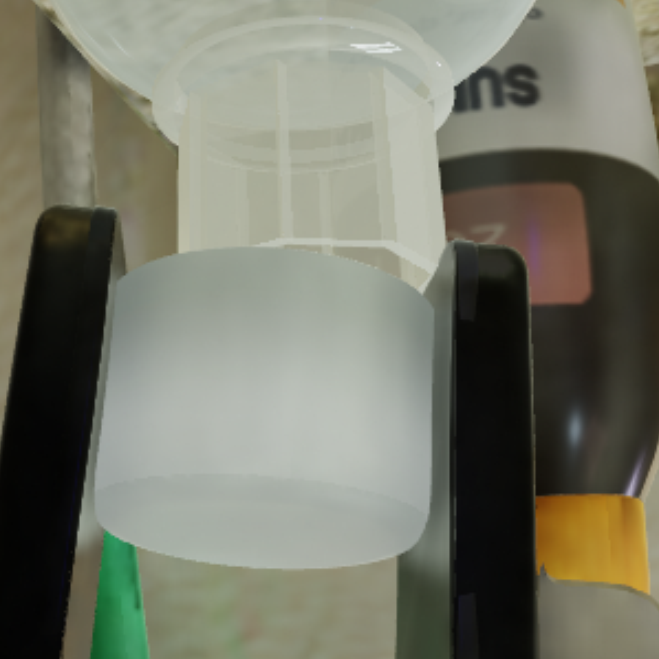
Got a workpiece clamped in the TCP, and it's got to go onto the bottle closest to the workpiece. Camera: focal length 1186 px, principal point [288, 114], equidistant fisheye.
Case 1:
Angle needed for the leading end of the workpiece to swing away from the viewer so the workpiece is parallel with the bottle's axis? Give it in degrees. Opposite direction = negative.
-6
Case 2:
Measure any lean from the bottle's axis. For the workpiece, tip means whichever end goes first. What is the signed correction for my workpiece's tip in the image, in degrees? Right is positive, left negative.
-5°
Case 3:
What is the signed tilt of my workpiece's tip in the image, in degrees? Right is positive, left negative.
5°
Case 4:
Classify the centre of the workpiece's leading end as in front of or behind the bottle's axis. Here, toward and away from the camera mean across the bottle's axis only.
behind
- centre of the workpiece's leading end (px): [271, 322]
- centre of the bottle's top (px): [311, 287]
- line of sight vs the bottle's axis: 71°
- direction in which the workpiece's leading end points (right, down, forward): [0.05, -0.83, 0.56]
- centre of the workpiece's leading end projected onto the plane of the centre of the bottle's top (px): [270, 294]
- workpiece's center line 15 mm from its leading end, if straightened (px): [276, 493]
